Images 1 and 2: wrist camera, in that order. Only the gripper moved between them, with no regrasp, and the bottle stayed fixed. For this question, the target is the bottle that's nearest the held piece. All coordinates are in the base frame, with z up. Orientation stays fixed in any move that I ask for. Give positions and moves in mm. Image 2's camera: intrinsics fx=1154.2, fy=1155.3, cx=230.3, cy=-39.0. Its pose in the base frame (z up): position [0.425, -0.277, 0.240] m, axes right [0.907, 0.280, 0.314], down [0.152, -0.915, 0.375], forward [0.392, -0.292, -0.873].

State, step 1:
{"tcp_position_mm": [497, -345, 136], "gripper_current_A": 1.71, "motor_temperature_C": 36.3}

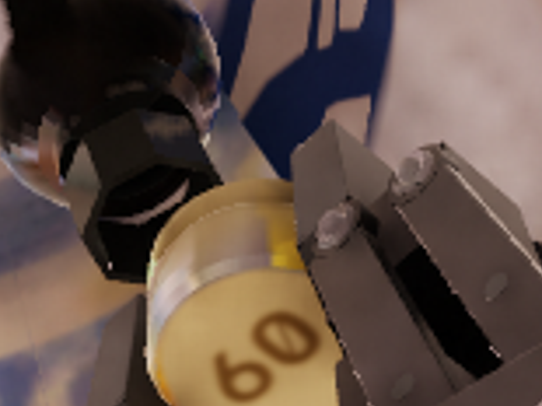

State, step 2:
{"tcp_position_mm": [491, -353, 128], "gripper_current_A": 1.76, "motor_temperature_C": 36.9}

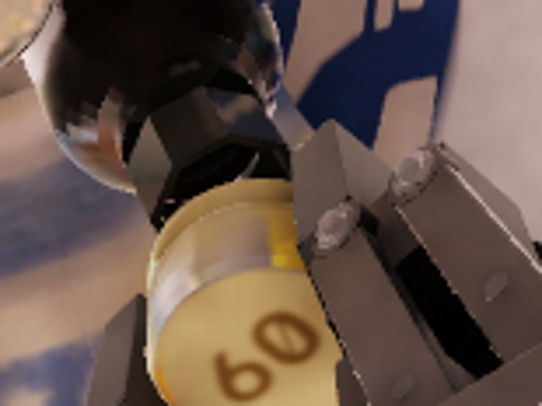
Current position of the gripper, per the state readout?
[491, -353, 128]

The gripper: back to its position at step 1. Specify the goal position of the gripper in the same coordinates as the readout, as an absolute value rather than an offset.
[497, -345, 136]

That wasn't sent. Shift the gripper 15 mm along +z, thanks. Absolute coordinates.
[491, -353, 143]
